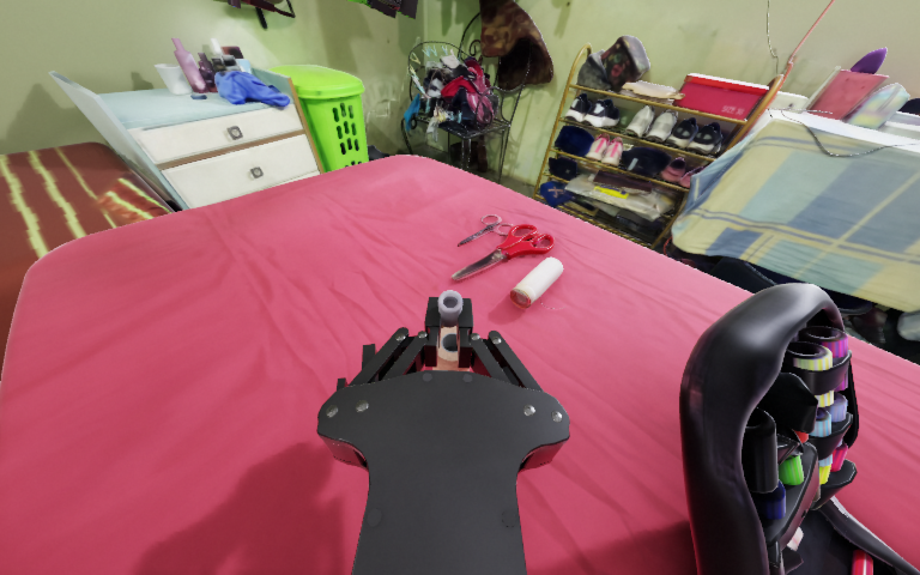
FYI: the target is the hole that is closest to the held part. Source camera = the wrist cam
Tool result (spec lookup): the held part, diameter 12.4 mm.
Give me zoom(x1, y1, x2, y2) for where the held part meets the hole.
zoom(380, 260, 500, 380)
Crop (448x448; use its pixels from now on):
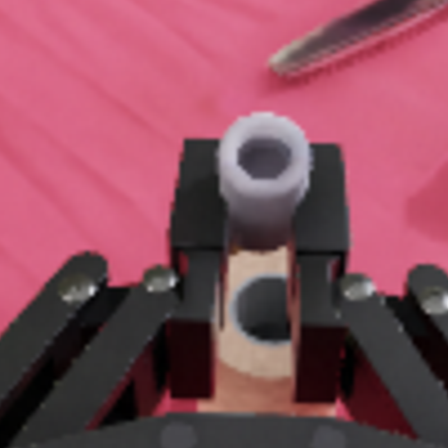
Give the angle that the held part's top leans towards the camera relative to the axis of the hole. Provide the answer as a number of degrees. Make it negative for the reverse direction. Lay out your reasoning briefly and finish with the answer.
Leading end at (261, 216)
20 mm back along its center line: (263, 167)
If it were straight, that would be at (265, 126)
The difference has a component of 35.3 px towards the camera
At about 5.32 px/mm, that's 35.3 / 5.32 = 6.6 mm
Its top leans asin(6.6 / 20) = 19° that way, so its leading end points away from the camera
=> 19
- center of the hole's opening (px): (272, 308)
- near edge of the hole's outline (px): (271, 343)
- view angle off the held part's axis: 20 degrees
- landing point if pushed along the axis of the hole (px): (258, 307)
